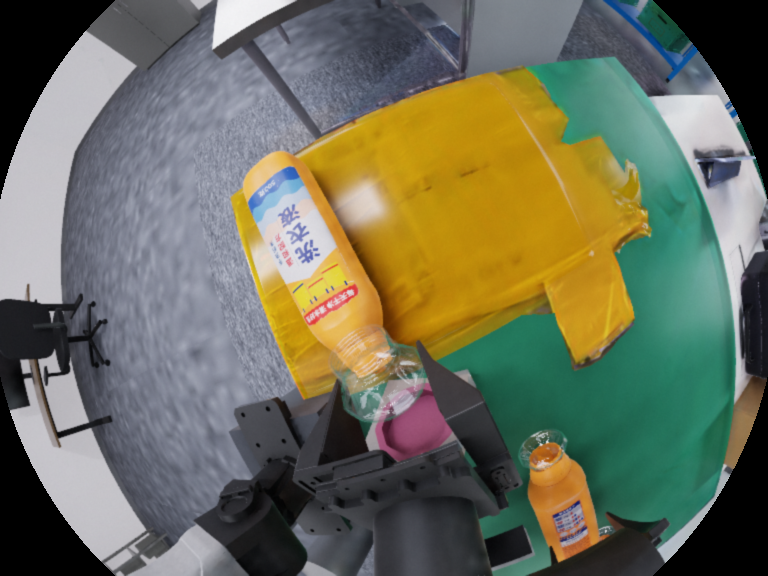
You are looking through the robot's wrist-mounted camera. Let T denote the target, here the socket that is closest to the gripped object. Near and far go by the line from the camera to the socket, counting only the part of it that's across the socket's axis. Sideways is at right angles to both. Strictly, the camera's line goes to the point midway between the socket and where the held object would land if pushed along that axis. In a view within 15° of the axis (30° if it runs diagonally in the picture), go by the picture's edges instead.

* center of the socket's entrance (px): (413, 420)
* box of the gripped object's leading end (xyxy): [351, 354, 427, 423]
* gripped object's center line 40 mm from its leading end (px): (357, 350)
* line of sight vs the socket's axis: 39 degrees
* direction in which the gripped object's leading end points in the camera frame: [0.47, 0.78, 0.41]
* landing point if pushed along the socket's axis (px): (425, 425)
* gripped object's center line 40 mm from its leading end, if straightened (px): (354, 352)
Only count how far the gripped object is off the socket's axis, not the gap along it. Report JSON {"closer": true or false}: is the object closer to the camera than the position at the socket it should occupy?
{"closer": true}
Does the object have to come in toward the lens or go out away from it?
out
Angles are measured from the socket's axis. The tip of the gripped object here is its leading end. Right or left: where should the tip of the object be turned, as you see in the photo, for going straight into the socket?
right
